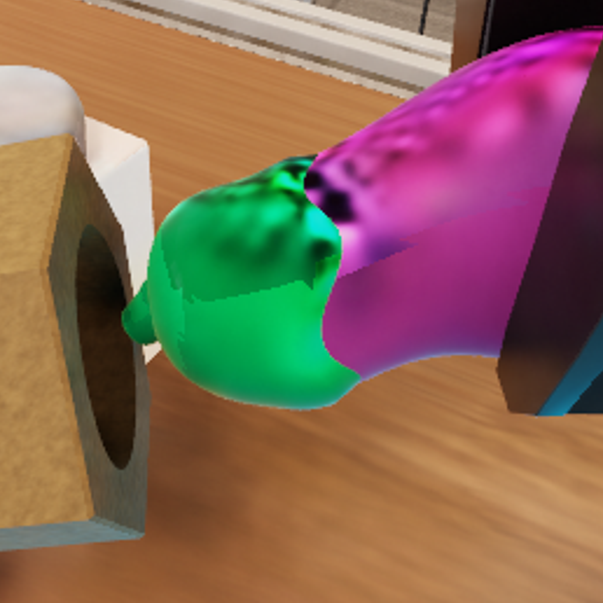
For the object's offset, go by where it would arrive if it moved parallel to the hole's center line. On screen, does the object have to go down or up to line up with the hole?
Down
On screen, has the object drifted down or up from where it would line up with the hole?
Up
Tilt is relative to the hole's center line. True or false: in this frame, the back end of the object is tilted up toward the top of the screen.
True
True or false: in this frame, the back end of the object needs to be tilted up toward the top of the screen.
False
